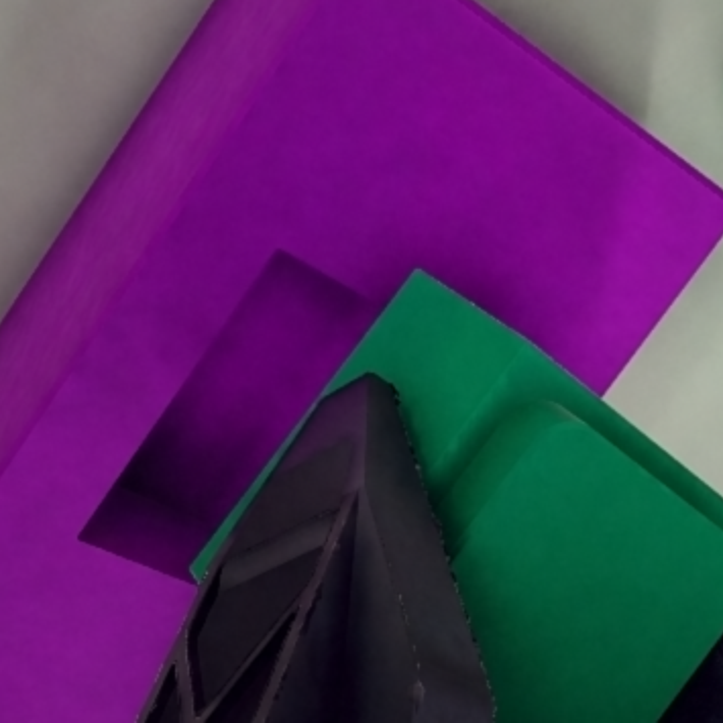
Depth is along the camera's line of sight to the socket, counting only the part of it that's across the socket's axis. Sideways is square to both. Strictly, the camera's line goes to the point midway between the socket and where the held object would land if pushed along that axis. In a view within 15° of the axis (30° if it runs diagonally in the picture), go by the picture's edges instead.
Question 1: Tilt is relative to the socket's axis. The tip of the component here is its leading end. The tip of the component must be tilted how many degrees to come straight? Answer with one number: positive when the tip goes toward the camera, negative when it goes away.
+4.2°
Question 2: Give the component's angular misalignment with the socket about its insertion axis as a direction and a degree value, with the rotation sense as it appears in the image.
clockwise 6.5 deg
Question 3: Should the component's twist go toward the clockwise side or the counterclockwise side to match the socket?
counterclockwise
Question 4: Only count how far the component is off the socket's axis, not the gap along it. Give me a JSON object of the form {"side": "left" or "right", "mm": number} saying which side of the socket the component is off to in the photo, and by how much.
{"side": "right", "mm": 7}
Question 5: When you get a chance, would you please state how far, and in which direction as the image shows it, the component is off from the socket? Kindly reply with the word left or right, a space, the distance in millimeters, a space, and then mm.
right 7 mm
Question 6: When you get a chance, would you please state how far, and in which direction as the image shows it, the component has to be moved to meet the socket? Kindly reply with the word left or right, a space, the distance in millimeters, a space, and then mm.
left 7 mm
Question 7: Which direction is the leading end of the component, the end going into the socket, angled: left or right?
left
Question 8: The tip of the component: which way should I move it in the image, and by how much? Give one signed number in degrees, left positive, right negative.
-6.2°
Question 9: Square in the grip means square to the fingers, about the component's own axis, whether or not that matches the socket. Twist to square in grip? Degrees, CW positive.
-5.5°
